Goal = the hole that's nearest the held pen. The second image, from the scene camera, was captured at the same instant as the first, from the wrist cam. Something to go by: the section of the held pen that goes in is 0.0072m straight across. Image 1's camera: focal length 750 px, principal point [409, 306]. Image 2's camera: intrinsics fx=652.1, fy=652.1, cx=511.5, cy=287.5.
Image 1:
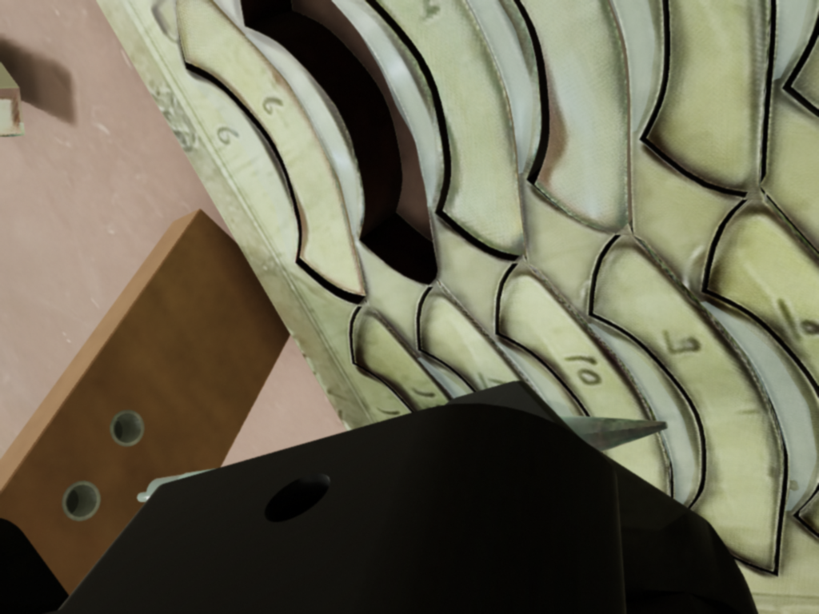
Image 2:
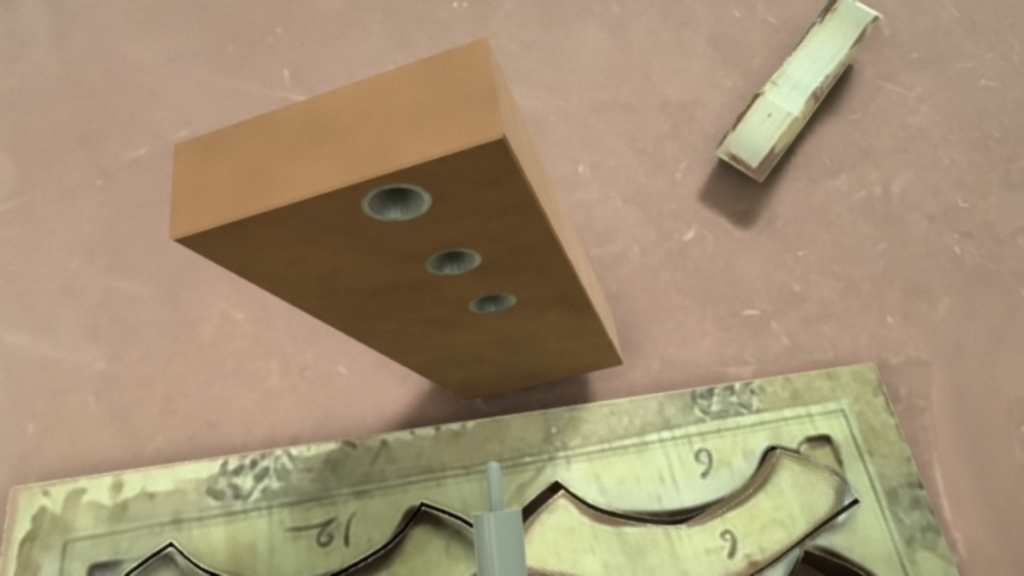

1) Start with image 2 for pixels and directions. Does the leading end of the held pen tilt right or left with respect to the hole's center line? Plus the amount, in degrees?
right, 3°
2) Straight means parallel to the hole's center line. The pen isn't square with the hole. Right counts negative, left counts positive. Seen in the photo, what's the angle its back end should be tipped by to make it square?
-3°
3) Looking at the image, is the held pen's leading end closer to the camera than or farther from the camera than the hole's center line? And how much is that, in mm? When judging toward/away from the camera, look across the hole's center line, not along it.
closer, 2.0 mm
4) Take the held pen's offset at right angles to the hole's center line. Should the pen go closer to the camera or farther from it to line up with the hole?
Farther
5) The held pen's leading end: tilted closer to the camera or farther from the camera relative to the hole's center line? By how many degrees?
closer, 9°
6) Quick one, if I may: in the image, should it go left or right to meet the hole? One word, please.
left
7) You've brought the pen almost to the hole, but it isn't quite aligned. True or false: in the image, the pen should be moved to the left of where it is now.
True
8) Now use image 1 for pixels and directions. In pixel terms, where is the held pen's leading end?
[138, 497]
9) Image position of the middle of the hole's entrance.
[81, 500]
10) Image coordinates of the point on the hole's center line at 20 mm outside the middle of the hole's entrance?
[119, 499]
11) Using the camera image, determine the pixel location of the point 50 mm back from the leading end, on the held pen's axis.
[305, 474]
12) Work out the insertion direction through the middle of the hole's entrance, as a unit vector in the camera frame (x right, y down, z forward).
[-0.74, 0.19, 0.65]
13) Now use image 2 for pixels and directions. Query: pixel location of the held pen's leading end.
[492, 460]
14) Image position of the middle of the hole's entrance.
[452, 262]
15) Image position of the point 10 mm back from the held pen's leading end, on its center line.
[498, 531]
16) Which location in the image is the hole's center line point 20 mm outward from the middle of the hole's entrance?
[467, 372]
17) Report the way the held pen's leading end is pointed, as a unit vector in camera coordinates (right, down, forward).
[-0.09, -0.96, 0.25]
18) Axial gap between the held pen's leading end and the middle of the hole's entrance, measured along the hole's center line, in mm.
34.6 mm
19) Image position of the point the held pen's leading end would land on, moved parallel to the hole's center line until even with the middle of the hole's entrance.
[463, 255]
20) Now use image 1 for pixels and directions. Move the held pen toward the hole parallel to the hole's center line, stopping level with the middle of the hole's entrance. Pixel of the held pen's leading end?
[71, 500]
